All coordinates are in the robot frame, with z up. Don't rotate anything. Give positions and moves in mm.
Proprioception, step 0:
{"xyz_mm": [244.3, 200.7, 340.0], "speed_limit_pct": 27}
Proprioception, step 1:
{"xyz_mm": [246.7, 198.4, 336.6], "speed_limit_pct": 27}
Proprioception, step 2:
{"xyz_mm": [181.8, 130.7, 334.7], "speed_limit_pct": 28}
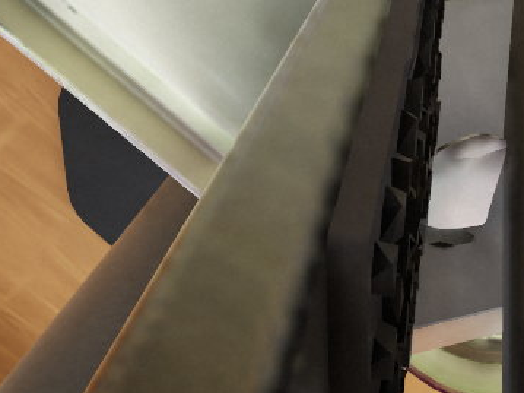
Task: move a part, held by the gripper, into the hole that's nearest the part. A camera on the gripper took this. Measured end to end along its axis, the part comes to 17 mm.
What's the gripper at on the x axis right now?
181.8 mm
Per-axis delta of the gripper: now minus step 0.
[-62.5, -70.0, -5.3]
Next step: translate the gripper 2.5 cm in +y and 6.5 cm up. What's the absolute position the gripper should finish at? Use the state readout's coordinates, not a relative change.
[181.8, 155.7, 399.7]
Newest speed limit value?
28%
